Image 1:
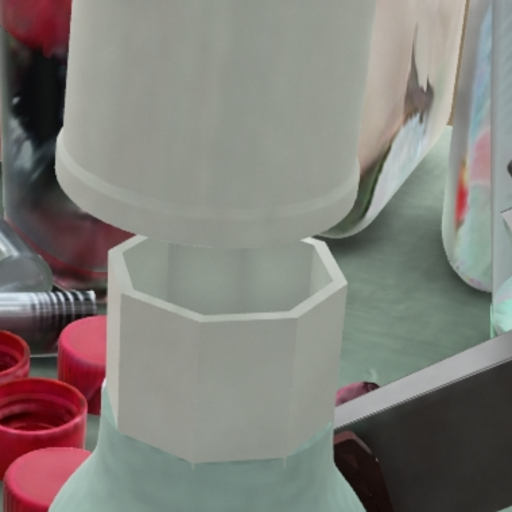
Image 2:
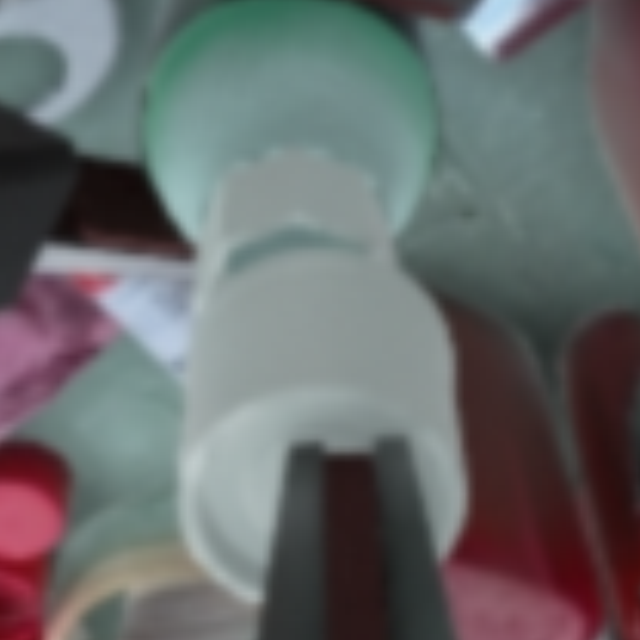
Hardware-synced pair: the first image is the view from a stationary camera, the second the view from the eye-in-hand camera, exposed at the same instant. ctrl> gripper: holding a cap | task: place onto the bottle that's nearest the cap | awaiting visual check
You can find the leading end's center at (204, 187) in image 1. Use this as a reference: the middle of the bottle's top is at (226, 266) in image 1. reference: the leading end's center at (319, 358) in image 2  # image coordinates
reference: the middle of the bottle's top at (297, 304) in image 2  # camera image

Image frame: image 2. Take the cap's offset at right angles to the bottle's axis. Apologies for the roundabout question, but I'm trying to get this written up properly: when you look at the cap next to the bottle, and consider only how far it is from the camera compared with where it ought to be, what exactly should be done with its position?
Move it closer to the camera
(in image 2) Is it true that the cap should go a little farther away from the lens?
No
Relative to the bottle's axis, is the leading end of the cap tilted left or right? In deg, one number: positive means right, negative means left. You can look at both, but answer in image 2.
1.3
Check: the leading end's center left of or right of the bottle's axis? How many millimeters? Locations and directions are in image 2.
2 mm right
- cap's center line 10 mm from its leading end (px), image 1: (214, 97)
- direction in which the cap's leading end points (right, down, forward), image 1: [-0.08, 0.85, 0.53]
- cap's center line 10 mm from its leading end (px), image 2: (320, 410)
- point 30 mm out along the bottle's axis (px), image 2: (303, 472)
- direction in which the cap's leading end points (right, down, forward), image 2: [-0.03, -0.43, 0.90]
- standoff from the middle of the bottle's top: 9 mm
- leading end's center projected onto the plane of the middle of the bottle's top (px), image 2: (316, 314)
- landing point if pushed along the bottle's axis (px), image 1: (200, 265)
